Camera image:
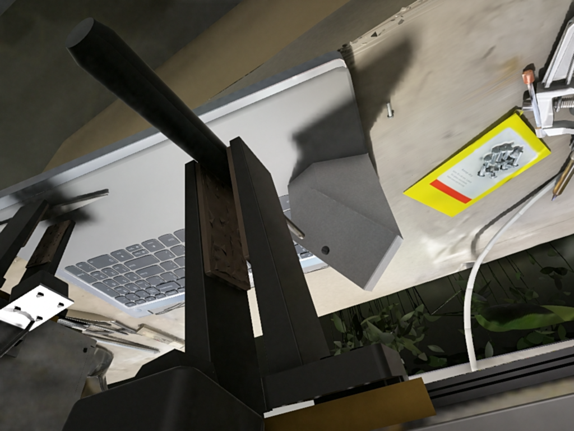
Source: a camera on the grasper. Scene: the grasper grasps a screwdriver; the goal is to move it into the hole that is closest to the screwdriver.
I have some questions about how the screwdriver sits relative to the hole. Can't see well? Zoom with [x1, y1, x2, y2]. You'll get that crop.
[240, 190, 340, 290]
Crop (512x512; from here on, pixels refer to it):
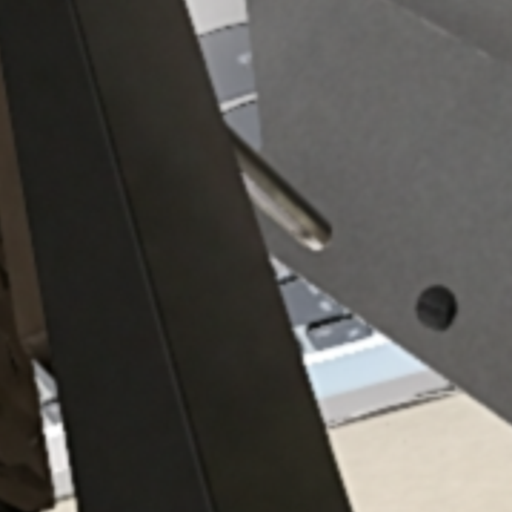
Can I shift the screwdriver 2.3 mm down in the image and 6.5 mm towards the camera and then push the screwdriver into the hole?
No. Tilt the screwdriver's tail end 9° down in the image and 3° away from the camera, pivoting on its leading end. Then make that move, and push it straight in.
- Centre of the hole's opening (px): [436, 309]
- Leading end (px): [329, 245]
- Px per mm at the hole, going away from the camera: 7.1
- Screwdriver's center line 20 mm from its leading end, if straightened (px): [249, 210]
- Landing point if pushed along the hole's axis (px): [401, 275]
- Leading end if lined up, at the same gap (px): [367, 281]
